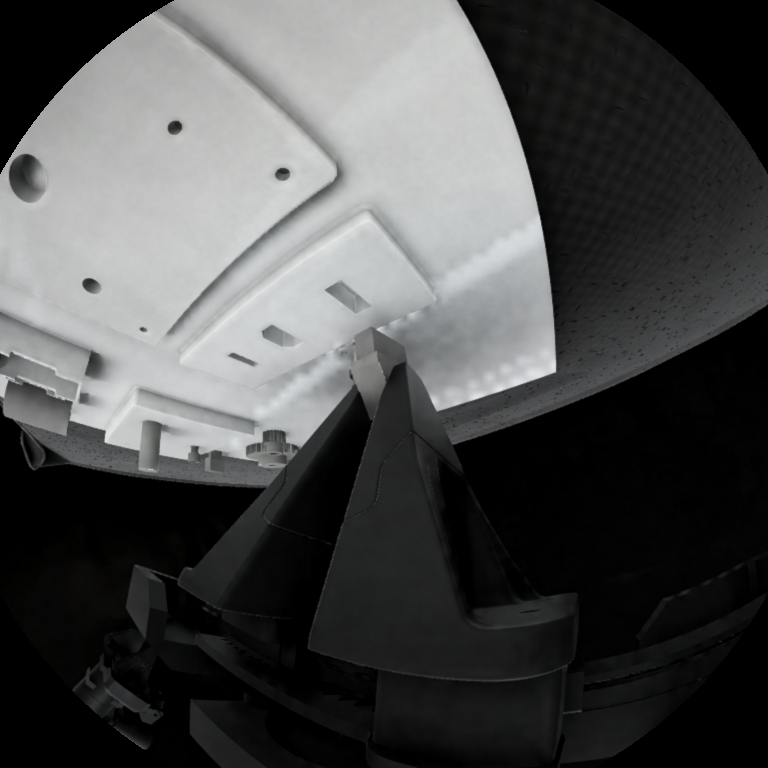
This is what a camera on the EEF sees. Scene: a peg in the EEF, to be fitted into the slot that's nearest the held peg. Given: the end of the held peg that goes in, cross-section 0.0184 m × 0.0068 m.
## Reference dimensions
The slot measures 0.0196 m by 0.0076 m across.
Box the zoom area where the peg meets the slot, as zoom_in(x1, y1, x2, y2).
zoom_in(260, 200, 470, 410)
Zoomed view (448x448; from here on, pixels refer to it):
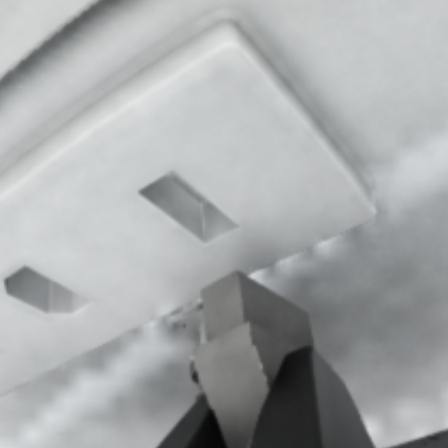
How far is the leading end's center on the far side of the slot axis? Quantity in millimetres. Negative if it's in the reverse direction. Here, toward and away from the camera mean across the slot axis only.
-3
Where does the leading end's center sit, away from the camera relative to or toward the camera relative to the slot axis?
toward
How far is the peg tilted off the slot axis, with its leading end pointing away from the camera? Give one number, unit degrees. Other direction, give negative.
-1
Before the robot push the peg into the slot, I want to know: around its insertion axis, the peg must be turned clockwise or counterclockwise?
Clockwise
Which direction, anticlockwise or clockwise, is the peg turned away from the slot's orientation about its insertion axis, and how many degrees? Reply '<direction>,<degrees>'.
anticlockwise,5
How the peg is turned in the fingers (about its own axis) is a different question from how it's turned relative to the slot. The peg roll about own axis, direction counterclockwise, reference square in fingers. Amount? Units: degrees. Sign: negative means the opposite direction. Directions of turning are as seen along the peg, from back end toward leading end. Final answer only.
2
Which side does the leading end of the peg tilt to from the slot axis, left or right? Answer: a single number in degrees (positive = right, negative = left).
0
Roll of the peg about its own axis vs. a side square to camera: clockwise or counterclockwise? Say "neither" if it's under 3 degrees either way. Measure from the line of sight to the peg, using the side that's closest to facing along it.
counterclockwise
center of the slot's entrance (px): (190, 210)
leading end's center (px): (257, 301)
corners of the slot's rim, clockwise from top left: (136, 192), (172, 171), (239, 227), (205, 244)
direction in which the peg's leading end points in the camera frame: [-0.14, -0.92, 0.38]
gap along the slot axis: 22 mm
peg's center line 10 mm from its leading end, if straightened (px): (265, 360)
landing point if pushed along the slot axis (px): (240, 194)
